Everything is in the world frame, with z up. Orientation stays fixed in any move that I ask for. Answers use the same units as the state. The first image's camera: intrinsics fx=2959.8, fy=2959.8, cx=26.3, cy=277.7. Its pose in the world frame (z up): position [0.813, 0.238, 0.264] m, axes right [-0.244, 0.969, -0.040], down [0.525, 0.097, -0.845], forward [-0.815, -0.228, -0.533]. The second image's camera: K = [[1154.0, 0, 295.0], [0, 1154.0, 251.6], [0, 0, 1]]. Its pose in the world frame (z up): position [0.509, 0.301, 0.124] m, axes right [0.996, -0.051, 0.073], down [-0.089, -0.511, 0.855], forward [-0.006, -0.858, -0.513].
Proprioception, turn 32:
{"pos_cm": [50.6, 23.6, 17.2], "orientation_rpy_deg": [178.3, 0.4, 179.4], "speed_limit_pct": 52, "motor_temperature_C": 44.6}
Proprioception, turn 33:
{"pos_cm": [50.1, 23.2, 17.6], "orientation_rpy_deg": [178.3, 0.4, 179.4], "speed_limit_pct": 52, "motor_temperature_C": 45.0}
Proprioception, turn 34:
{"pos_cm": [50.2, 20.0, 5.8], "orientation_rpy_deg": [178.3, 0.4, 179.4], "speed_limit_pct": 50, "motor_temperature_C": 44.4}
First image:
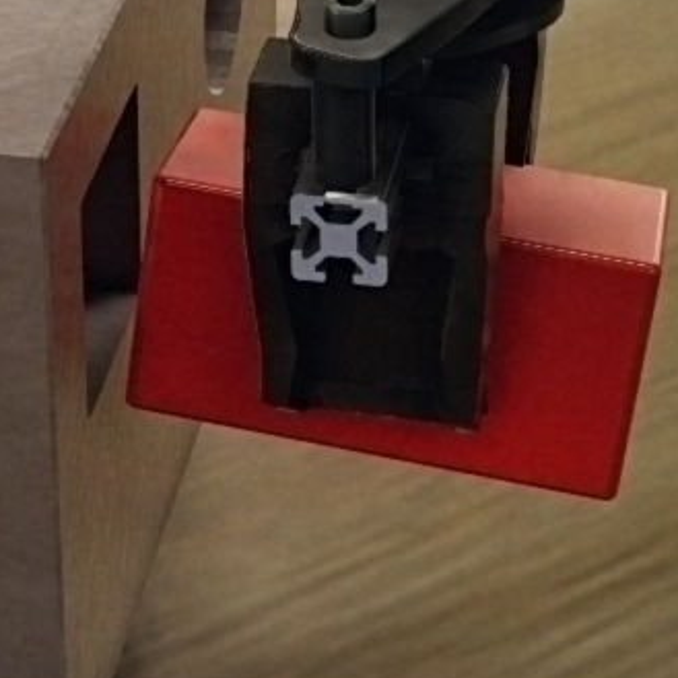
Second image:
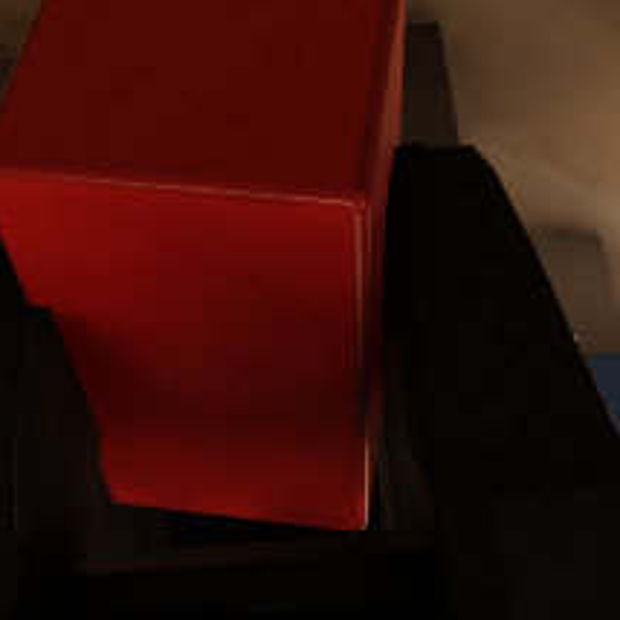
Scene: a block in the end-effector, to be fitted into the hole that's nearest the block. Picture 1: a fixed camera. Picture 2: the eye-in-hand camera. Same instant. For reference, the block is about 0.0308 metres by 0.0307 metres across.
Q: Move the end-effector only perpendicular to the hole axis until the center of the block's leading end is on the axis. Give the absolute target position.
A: [50.2, 20.0, 5.8]

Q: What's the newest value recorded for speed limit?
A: 50%
